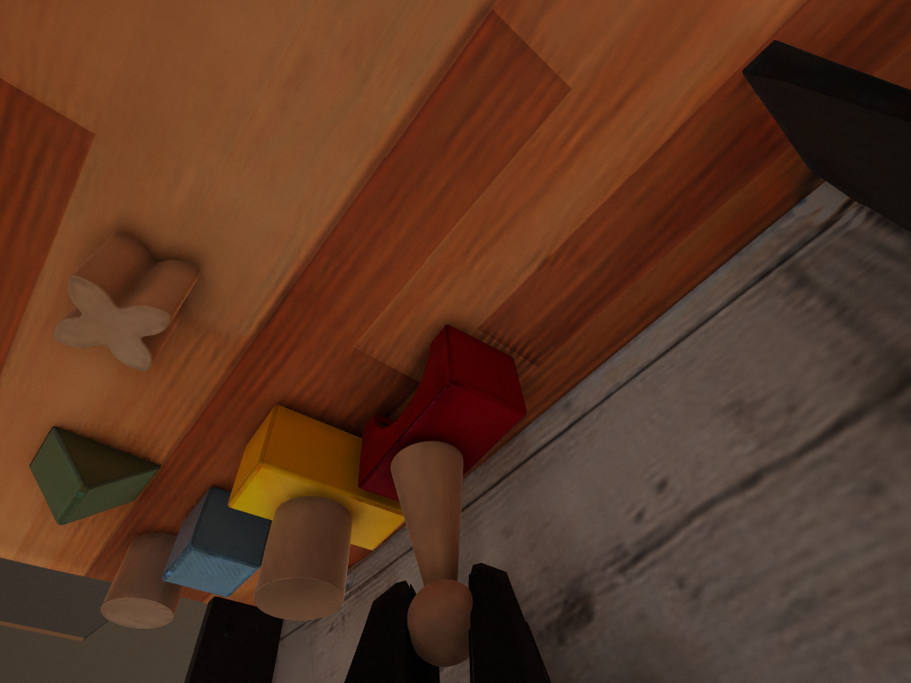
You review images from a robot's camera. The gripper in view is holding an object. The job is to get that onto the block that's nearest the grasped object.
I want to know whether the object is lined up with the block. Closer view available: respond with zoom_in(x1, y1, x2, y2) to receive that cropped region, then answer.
zoom_in(250, 293, 640, 683)
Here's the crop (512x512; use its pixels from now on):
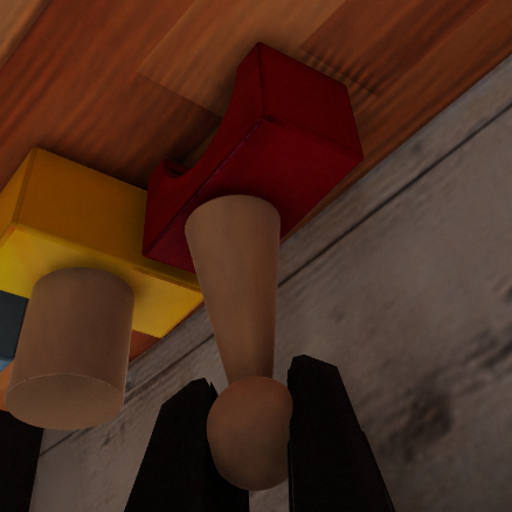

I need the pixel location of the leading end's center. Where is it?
(232, 224)

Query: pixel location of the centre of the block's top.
(247, 211)

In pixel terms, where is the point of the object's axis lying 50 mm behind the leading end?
(256, 429)

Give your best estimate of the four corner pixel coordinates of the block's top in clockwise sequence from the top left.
(264, 114), (366, 161), (233, 288), (139, 258)

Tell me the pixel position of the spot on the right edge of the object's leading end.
(279, 219)

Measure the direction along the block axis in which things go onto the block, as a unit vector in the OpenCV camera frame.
[-0.07, -0.62, 0.78]

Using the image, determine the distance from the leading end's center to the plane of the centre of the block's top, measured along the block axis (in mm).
2 mm

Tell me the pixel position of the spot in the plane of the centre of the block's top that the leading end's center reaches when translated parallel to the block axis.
(232, 217)

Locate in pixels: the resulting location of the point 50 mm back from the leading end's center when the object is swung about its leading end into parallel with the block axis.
(240, 428)

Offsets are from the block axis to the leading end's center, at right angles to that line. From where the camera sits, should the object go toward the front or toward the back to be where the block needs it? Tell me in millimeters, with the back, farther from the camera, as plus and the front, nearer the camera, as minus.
-2 mm

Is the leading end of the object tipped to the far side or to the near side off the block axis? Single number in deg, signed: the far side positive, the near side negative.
-1

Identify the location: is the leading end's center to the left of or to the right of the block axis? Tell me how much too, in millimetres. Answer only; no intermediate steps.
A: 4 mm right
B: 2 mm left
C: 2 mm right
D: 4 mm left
D

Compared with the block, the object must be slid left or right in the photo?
Right

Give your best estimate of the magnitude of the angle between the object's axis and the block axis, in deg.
4°
